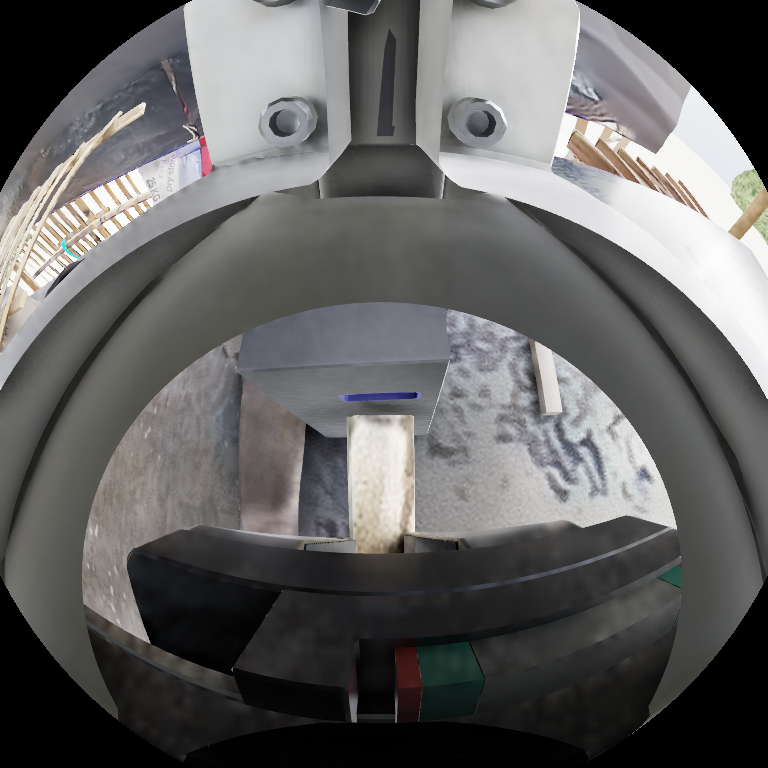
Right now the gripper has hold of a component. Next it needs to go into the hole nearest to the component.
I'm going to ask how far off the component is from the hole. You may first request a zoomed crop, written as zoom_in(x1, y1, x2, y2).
zoom_in(220, 340, 500, 620)
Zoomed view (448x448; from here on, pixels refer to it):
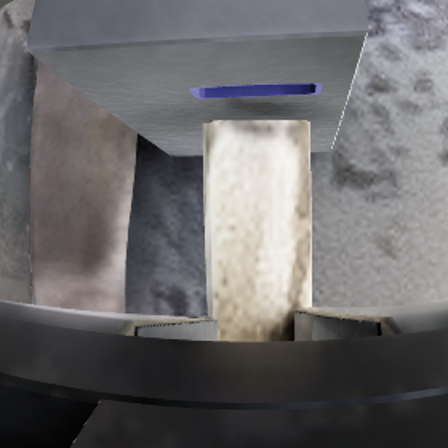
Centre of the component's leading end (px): [257, 121]
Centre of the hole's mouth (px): [255, 90]
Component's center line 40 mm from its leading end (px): [260, 307]
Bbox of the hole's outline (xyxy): [195, 83, 316, 97]
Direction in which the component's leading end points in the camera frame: [-0.02, -0.99, 0.14]
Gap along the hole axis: 3.8 mm
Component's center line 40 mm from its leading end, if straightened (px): [260, 318]
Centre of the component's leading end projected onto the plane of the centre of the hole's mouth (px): [257, 103]

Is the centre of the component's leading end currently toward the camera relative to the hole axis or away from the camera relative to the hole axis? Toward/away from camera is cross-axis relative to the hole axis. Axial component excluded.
Away

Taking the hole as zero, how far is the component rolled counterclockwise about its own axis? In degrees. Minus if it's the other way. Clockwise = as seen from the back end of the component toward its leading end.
-23

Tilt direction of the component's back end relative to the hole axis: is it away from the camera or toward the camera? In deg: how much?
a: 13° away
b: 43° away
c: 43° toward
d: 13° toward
a

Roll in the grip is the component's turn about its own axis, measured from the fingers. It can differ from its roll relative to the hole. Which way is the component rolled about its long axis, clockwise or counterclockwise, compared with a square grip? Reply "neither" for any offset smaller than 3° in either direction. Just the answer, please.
Clockwise
